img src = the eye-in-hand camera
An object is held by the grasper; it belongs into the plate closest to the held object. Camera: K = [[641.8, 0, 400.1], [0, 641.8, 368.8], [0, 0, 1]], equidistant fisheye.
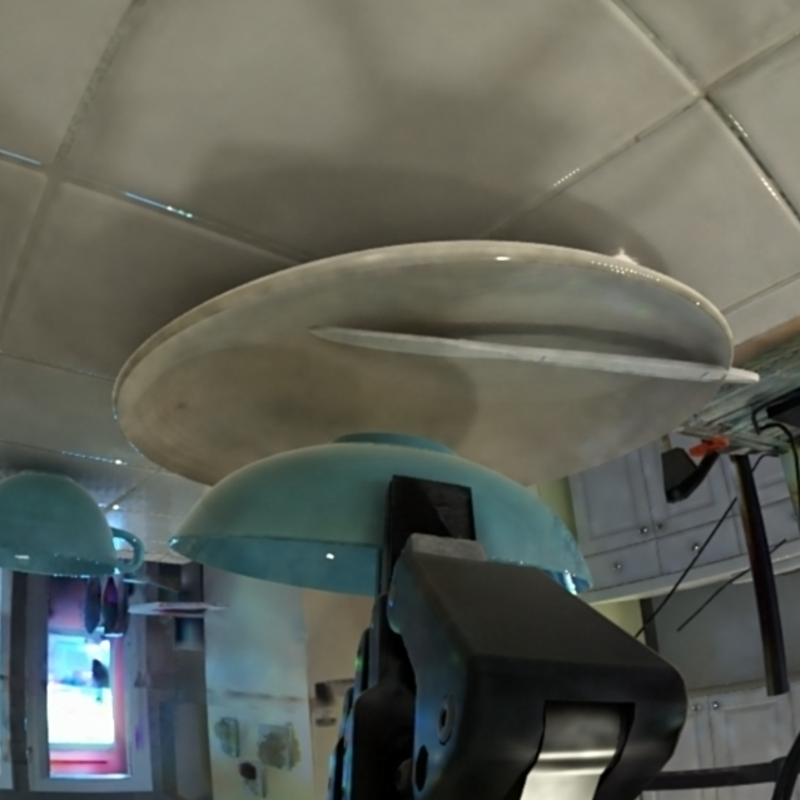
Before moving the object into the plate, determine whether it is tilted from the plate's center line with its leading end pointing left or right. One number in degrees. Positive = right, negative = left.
+9

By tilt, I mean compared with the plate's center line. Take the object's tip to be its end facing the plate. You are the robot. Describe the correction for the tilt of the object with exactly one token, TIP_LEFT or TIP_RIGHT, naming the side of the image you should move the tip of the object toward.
TIP_LEFT

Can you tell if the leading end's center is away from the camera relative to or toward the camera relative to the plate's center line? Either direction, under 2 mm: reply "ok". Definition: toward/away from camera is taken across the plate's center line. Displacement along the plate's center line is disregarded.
away

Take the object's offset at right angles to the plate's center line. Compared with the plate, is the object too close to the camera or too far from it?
Too far

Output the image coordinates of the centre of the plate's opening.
[427, 432]

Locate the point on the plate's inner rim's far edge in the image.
[428, 500]

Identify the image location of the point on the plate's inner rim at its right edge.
[700, 403]

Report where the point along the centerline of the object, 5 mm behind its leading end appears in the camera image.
[390, 468]

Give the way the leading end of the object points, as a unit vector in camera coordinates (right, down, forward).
[0.09, -0.90, 0.42]

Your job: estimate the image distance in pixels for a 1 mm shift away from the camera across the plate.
0.9

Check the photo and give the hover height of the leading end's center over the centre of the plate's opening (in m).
0.0048

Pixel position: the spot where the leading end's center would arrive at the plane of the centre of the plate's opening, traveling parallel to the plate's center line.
[390, 442]

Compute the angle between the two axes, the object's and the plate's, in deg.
9
